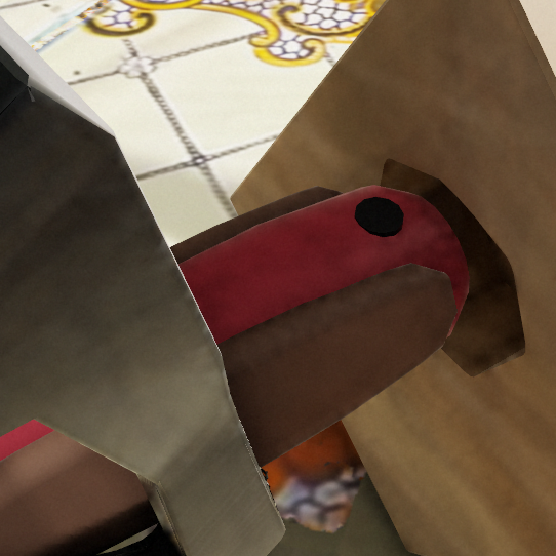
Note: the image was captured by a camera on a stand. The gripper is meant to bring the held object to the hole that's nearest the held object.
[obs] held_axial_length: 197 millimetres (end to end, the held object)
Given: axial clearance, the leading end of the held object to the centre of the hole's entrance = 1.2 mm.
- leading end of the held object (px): (432, 248)
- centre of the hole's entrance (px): (444, 271)
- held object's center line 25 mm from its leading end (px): (282, 328)
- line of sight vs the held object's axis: 60.5°
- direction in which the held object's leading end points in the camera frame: [0.74, -0.43, 0.51]
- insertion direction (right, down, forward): [0.79, -0.42, 0.46]
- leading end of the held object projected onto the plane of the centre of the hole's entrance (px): (439, 245)
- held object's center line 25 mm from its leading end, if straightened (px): (276, 324)
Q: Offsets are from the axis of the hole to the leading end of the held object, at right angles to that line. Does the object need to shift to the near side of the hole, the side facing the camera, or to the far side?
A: far
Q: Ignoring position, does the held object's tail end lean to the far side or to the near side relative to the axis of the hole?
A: near side
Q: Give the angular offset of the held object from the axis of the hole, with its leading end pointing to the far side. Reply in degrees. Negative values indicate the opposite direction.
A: 3.4
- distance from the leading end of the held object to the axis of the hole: 4 mm
